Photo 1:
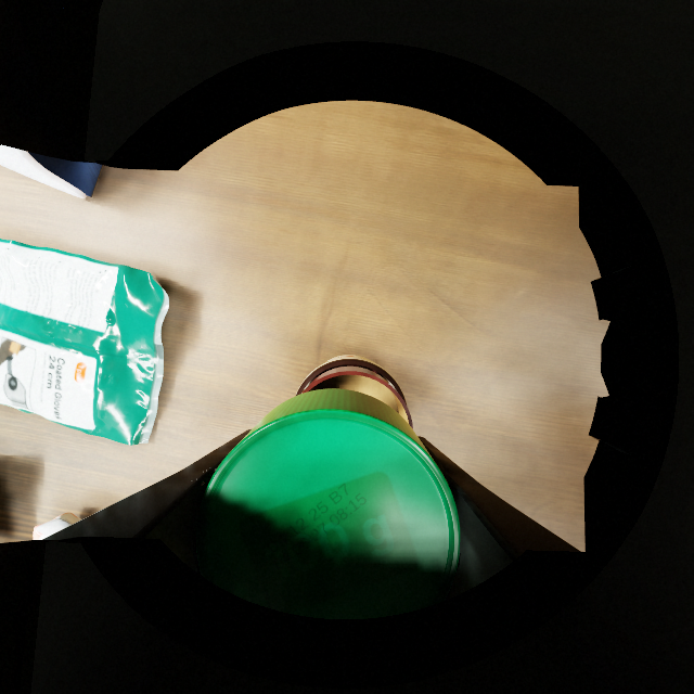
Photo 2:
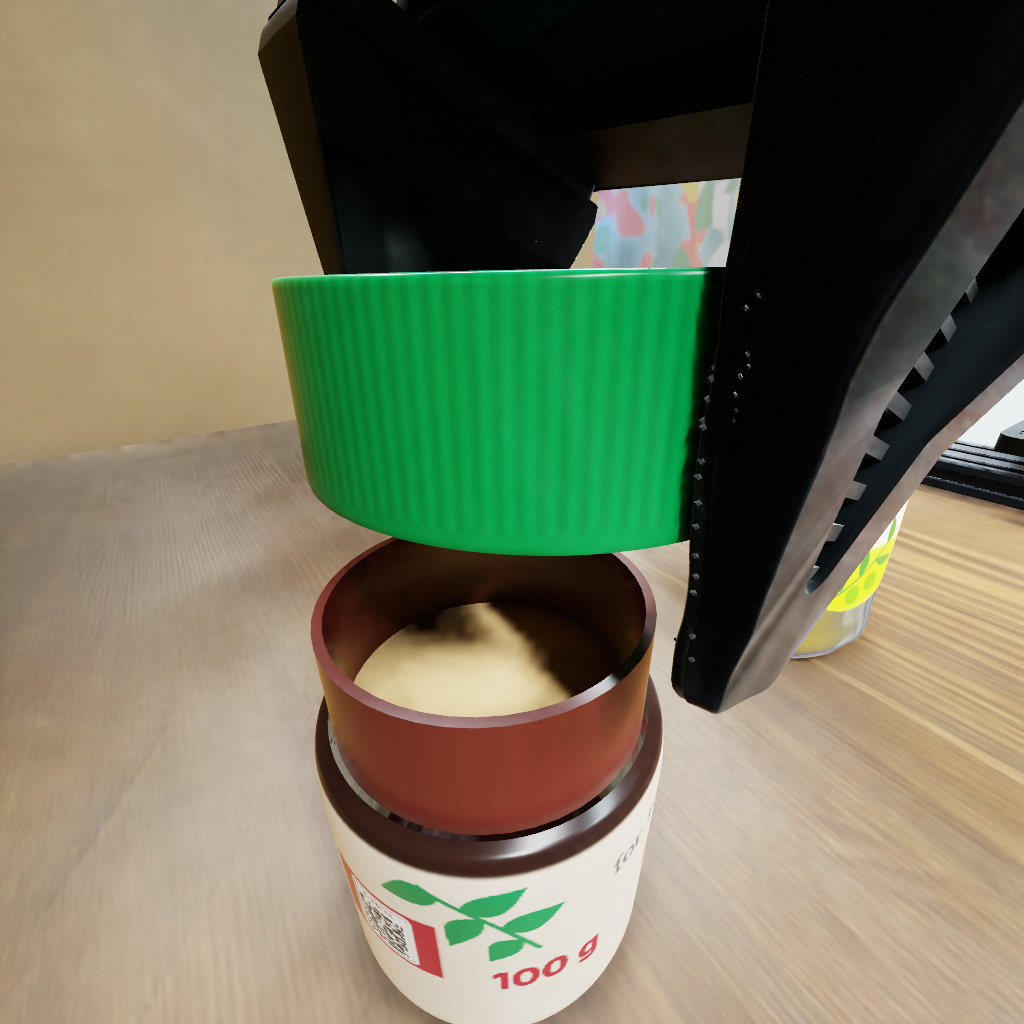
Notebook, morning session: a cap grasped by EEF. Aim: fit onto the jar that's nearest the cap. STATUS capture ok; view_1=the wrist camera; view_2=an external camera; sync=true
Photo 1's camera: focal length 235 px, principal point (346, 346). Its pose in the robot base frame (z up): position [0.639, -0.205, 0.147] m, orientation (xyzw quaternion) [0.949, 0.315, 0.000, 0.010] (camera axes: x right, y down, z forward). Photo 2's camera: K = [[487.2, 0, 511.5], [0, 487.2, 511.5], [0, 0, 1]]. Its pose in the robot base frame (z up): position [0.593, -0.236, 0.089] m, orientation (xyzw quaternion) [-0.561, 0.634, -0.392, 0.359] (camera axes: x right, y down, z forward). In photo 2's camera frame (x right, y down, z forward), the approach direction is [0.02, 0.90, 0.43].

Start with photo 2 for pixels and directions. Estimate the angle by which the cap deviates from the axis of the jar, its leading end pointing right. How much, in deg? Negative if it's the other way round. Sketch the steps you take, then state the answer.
Leading end at (539, 446)
20 mm back along its center line: (540, 307)
If it were straight, that would be at (540, 307)
The difference has a component of 0.0 px left
At about 7.23 px/mm, that's 0.0 / 7.23 = 0.0 mm
Its tail end leans asin(0.0 / 20) = 0° that way
=> 0
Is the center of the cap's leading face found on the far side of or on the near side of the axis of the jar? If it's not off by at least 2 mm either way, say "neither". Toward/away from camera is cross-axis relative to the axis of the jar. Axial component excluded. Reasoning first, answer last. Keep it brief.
Photo 2: leading end at (539, 446), jar at (485, 590)
Photo 1: leading end at (333, 483), jar at (350, 434)
Let g be the gap along the axis, d the offset away from photo 2's camera, and s the offset to the right in photo 2
s ≈ 9.3 mm
In photo 2 it looks 21.6 mm out along the axis: 0.82 g + 0.57 d - 0.04 s = 21.6
In photo 1 it looks -6.2 mm across the axis (right is positive): 0.72 d - 0.69 s = -6.2
Solving: g = 26.6 mm, d = 0.3 mm
=> neither
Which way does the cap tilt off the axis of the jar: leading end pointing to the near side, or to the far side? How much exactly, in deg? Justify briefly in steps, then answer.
If it were straight, the cap would be seen about 72° from end-on
It's seen about 72° from end-on
Its tail end leans 72 - 72 = 0°
=> 0 degrees
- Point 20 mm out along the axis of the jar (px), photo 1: (350, 455)
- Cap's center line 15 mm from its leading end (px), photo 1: (330, 515)
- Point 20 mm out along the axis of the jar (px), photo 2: (481, 487)
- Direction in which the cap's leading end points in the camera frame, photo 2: [0.02, 0.90, 0.43]
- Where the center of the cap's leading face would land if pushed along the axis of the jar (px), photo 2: (537, 588)
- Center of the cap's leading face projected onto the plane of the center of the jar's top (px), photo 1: (337, 449)
